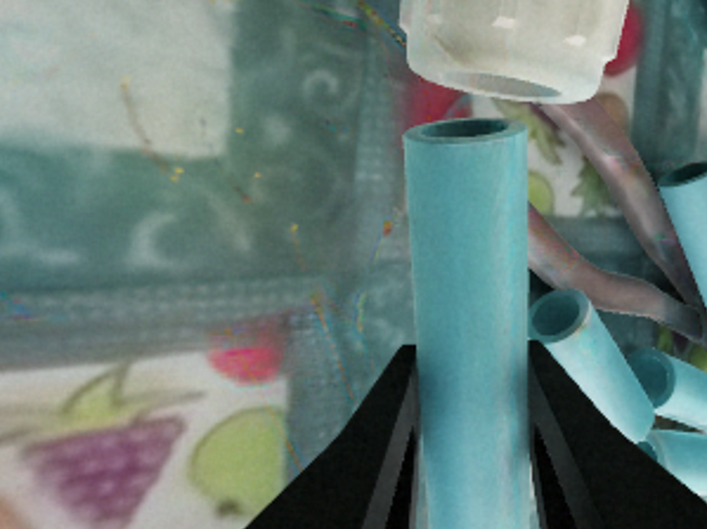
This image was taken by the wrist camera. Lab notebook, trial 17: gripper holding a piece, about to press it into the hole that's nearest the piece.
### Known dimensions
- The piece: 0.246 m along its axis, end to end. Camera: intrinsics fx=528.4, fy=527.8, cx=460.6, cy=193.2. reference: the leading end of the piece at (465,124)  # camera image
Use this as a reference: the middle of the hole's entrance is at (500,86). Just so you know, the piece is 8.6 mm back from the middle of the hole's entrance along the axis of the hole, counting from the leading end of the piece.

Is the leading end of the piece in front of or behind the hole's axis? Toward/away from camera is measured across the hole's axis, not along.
in front
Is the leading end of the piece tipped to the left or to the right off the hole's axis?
left
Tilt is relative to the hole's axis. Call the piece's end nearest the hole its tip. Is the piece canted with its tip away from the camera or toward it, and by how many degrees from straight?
Tip toward the camera, 13°
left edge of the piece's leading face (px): (403,126)
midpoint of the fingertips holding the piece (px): (471,365)
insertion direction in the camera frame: [0.16, -0.99, -0.05]
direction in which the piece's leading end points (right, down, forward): [-0.03, -0.96, -0.28]
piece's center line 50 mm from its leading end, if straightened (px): (418,410)
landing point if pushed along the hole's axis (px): (473,73)
